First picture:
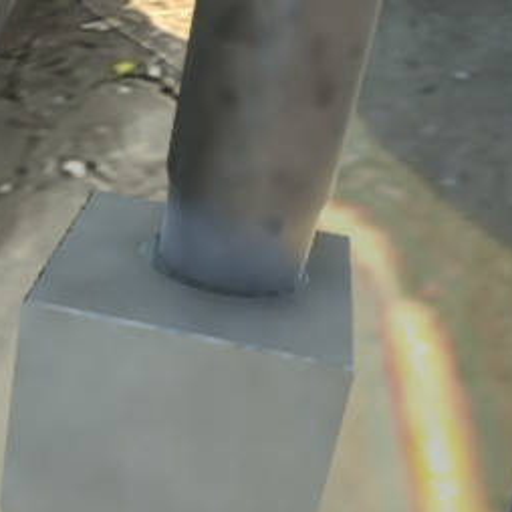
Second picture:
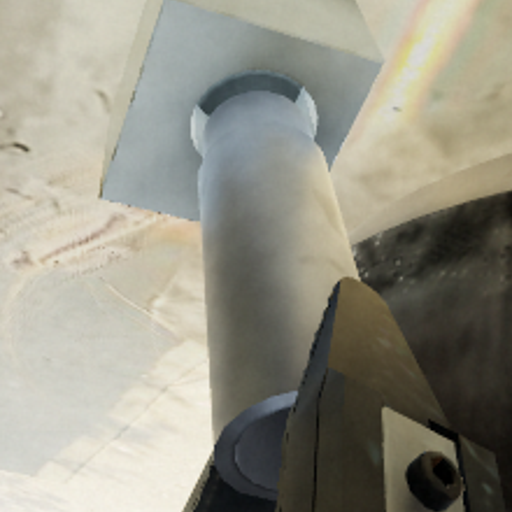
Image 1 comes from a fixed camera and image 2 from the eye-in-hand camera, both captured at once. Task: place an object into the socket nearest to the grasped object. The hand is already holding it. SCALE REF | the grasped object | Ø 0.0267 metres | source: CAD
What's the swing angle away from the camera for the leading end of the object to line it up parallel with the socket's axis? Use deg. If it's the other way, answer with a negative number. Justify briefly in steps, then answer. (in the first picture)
If it were straight, the object would be seen about 68° from end-on
It's seen about 67° from end-on
Its tail end leans 68 - 67 = 1° nearer to the camera, so its leading end points further from the camera
Answer: -1
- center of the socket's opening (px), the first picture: x=224, y=260
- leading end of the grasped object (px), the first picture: x=230, y=258
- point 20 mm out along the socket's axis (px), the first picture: x=246, y=148
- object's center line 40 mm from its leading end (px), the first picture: x=282, y=21
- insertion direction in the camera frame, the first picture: [-0.10, 0.90, 0.43]
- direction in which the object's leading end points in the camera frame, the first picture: [-0.11, 0.89, 0.45]
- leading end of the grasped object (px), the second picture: x=256, y=137
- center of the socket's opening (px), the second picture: x=254, y=126
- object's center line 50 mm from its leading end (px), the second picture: x=284, y=302
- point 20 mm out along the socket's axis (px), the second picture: x=262, y=178
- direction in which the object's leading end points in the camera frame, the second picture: [-0.07, -0.56, 0.82]
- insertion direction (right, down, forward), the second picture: [-0.07, -0.55, 0.84]
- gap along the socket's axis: 1.3 mm
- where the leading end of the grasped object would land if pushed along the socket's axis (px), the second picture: x=255, y=133
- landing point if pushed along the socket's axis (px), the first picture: x=229, y=265
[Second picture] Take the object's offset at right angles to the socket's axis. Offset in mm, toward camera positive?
-2.1 mm
